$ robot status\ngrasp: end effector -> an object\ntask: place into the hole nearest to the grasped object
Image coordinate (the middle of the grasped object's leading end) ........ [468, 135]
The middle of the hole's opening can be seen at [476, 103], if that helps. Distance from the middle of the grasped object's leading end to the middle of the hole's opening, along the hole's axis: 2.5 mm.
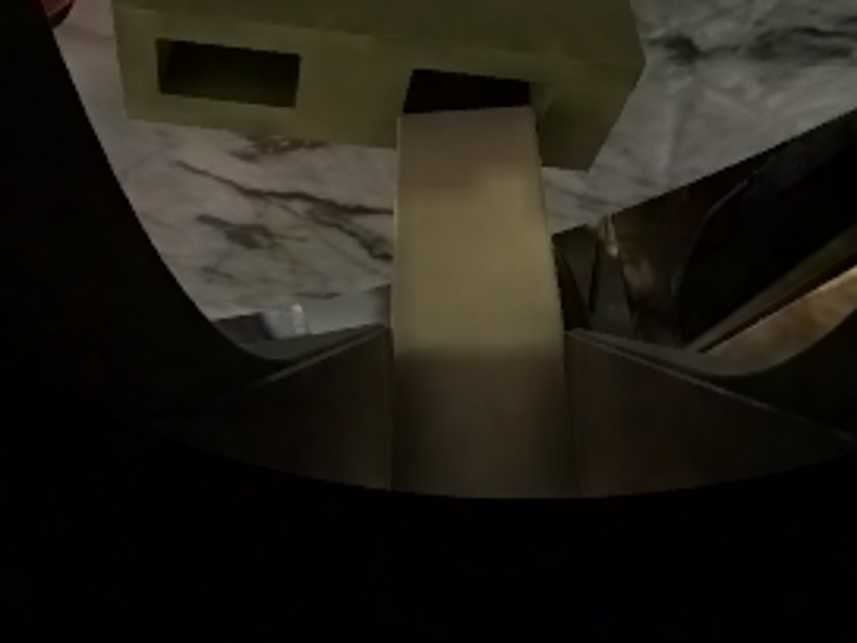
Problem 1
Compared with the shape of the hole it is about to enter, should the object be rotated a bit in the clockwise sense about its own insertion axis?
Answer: Yes
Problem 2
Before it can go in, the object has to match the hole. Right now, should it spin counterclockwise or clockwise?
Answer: clockwise
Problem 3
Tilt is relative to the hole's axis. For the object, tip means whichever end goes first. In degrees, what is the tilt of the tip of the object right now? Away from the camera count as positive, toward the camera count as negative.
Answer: +6°
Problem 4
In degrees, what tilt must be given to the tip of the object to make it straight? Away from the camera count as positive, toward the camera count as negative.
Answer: -6°
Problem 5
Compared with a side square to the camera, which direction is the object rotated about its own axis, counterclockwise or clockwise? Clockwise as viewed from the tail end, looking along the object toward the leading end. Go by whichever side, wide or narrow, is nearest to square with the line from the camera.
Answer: counterclockwise
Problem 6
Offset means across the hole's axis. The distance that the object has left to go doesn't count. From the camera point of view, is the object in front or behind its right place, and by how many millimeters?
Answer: Behind, 6 mm
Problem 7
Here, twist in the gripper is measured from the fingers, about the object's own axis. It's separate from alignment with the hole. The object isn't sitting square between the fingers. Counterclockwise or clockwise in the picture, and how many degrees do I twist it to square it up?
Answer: Clockwise, 5°
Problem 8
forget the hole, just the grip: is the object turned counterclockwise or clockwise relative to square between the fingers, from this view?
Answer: counterclockwise
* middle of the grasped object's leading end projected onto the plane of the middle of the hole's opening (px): [467, 123]
